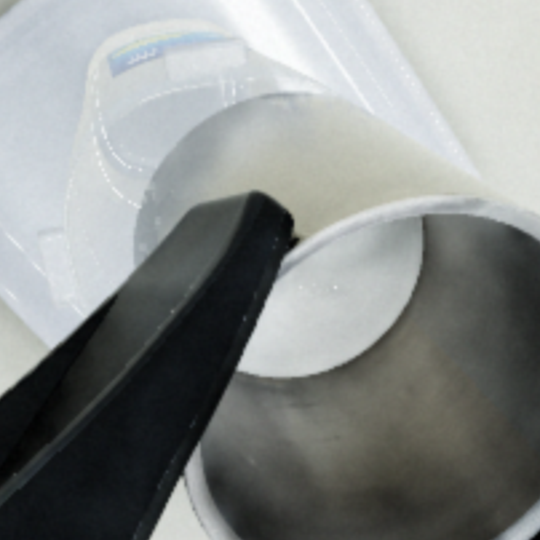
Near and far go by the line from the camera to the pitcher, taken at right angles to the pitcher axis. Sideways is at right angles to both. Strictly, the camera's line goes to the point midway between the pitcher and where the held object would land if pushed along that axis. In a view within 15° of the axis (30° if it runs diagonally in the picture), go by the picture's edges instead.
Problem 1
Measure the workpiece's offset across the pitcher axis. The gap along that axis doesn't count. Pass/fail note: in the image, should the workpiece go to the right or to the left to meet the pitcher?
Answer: To the left
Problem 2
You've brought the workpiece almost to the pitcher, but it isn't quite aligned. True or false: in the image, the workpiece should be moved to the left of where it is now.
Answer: True
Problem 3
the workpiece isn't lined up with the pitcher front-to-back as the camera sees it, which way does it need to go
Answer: forward, toward the camera
